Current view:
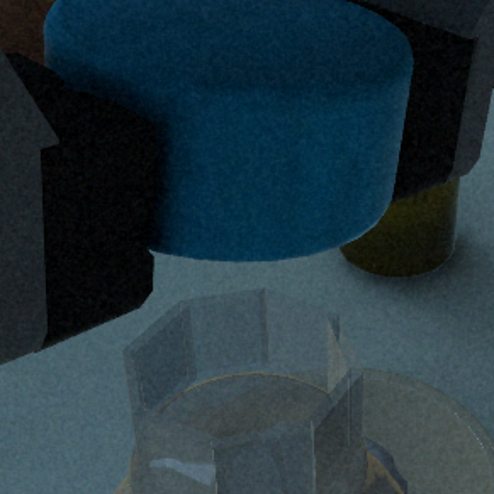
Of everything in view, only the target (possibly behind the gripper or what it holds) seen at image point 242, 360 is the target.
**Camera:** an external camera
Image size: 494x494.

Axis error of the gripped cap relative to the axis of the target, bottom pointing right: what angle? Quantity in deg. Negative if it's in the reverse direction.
-7

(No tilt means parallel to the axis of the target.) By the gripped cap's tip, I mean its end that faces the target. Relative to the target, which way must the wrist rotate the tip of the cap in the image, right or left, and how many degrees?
Right, 7 degrees

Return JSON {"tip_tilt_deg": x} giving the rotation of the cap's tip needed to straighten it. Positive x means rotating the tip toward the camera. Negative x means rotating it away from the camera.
{"tip_tilt_deg": -4}

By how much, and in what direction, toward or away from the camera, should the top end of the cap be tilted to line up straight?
4° toward the camera

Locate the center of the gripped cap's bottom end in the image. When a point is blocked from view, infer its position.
(225, 180)

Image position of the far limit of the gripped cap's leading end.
(218, 114)

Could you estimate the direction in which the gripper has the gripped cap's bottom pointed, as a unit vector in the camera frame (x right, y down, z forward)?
[-0.13, 0.85, 0.51]

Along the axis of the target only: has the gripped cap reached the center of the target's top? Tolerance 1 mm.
no

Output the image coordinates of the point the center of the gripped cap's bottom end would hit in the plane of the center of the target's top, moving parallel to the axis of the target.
(239, 362)
